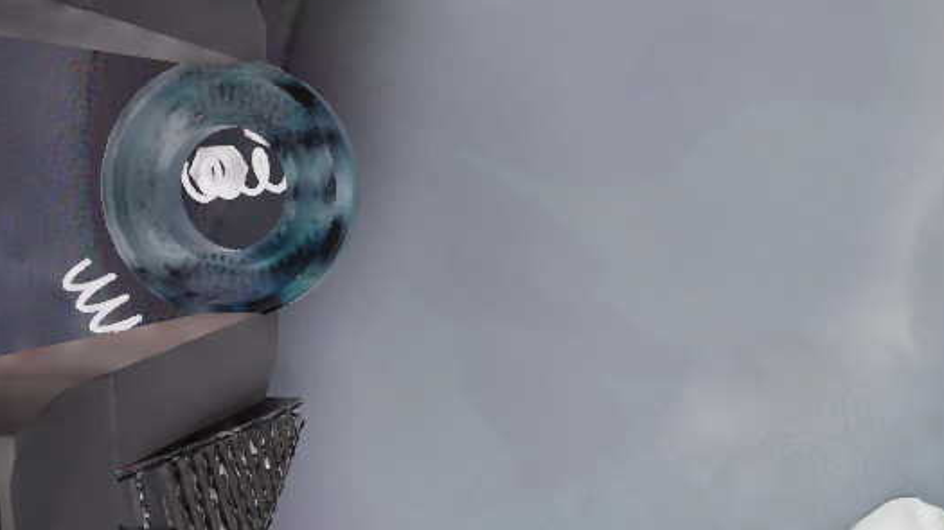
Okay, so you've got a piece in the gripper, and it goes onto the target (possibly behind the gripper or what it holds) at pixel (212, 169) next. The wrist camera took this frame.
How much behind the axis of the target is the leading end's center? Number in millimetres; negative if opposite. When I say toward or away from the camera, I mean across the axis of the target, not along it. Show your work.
Leading end at (239,188), target at (212,169)
Gap along the axis ≈ 6.0 mm
Pushed straight on, it lands at (254,188)
Its miss has a component of 41.2 px toward the viewer
Scale that way ≈ 4.91 px/mm
Offset = 41.2 / 4.91 = 8.4 mm
Answer: -8.4
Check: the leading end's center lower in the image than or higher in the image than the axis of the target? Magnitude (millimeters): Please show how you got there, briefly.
Leading end at (239,188), target at (212,169)
Gap along the axis ≈ 6.0 mm
Pushed straight on, it lands at (254,188)
Its miss has a component of 19.9 px toward the bottom of the picture
Scale that way ≈ 5.2 px/mm
Offset = 19.9 / 5.2 = 3.8 mm
Answer: Lower, 3.8 mm
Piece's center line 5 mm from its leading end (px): (225,188)
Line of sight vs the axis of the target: 29°
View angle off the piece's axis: 27°
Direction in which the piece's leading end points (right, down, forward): [0.10, -0.05, 0.99]
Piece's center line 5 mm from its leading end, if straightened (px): (225,189)
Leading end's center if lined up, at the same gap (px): (195,169)
